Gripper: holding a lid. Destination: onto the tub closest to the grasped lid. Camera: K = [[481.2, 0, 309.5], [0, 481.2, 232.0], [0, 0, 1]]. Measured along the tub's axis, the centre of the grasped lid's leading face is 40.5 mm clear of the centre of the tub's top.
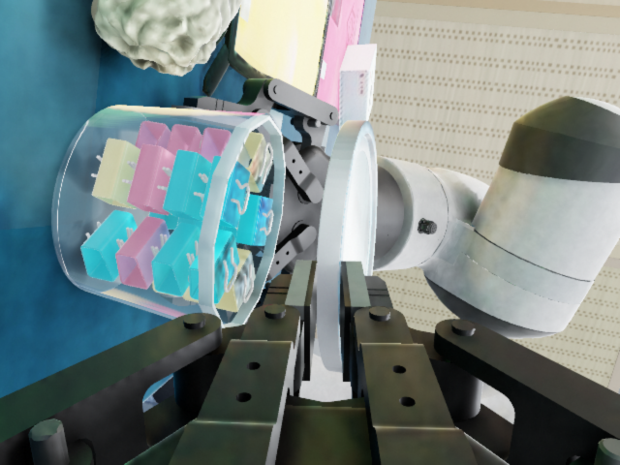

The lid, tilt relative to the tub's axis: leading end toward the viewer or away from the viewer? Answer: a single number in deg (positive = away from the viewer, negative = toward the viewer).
+4

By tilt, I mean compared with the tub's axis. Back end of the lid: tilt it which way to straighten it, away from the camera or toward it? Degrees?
Away from the camera, 4°

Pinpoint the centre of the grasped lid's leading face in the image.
(343, 245)

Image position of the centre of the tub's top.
(255, 226)

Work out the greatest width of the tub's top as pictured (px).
222

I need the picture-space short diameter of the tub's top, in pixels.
63

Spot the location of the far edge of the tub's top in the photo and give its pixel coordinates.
(280, 231)

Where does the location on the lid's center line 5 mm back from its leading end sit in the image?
(355, 246)

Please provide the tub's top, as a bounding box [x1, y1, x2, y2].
[212, 116, 286, 333]

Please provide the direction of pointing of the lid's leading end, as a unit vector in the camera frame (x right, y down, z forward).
[-0.97, -0.07, 0.23]

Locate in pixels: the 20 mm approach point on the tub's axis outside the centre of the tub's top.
(298, 234)

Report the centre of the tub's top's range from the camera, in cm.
21.7 cm

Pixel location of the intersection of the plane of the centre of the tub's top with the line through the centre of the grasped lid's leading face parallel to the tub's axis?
(254, 228)
